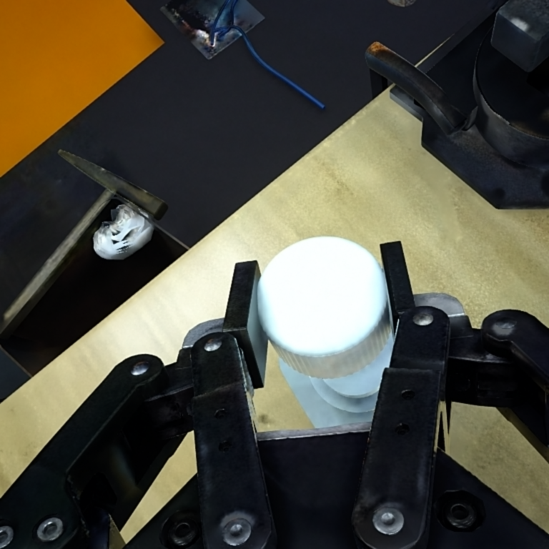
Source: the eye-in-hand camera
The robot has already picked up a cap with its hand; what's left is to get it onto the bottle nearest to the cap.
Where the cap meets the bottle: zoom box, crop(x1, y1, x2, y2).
crop(190, 240, 400, 450)
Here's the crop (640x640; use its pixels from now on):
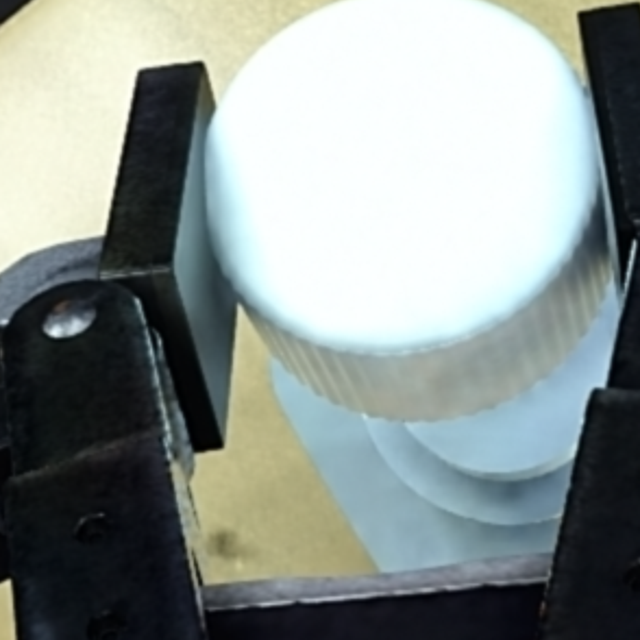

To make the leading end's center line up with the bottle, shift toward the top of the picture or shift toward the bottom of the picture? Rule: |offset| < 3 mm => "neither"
Down

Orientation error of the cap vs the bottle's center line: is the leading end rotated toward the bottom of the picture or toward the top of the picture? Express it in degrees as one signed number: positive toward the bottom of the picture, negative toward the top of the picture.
+11
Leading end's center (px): (424, 241)
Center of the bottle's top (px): (496, 356)
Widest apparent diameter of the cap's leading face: 381 px
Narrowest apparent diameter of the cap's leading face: 344 px
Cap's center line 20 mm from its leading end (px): (393, 159)
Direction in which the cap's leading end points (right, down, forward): [0.23, 0.46, 0.86]

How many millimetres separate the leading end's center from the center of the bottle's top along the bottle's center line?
Unclear when looking along the axis: roughly 21 to 45 mm. A look from the side would settle it.
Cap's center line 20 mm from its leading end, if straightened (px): (397, 197)
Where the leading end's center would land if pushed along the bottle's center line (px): (457, 298)
